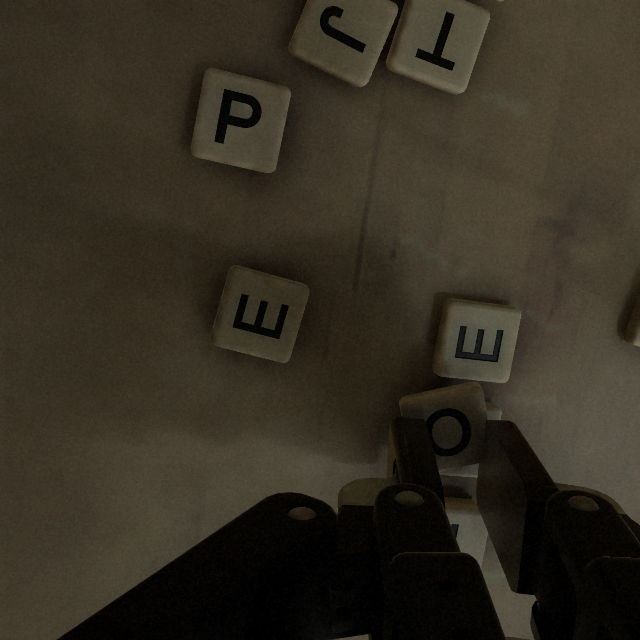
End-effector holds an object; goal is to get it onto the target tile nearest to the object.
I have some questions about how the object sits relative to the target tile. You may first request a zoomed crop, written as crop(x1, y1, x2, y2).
crop(310, 300, 540, 530)
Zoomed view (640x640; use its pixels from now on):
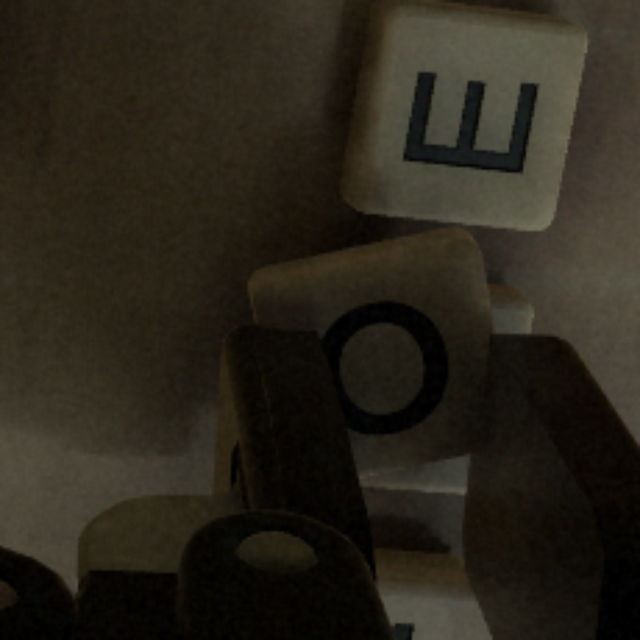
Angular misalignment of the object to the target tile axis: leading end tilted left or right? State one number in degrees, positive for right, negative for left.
7.0
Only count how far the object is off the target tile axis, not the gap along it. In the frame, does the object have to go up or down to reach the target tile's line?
It has to go down in the frame.
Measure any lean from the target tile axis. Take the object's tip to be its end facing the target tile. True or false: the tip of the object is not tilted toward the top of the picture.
False
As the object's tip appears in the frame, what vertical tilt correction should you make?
Tip tilted down
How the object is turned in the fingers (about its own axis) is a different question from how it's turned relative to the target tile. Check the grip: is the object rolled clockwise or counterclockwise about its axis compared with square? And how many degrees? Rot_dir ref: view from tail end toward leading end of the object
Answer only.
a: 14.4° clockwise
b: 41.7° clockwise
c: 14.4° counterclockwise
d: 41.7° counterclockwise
c
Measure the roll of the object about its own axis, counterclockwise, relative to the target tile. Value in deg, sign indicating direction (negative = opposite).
20.7
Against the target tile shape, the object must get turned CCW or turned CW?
CW
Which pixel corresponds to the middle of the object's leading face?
(375, 349)
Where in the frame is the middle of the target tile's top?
(421, 392)
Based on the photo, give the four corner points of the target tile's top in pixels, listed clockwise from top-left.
(336, 279), (541, 299), (503, 501), (301, 486)
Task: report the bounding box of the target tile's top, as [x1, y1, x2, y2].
[301, 279, 541, 501]
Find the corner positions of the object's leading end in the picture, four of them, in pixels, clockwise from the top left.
(243, 269), (468, 220), (503, 427), (284, 473)
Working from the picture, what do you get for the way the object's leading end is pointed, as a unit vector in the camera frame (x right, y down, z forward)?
[-0.04, -0.25, 0.97]
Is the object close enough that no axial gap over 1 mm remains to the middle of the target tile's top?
no
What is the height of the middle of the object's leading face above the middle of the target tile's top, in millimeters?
7
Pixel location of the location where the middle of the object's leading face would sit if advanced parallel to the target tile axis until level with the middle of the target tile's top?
(348, 322)
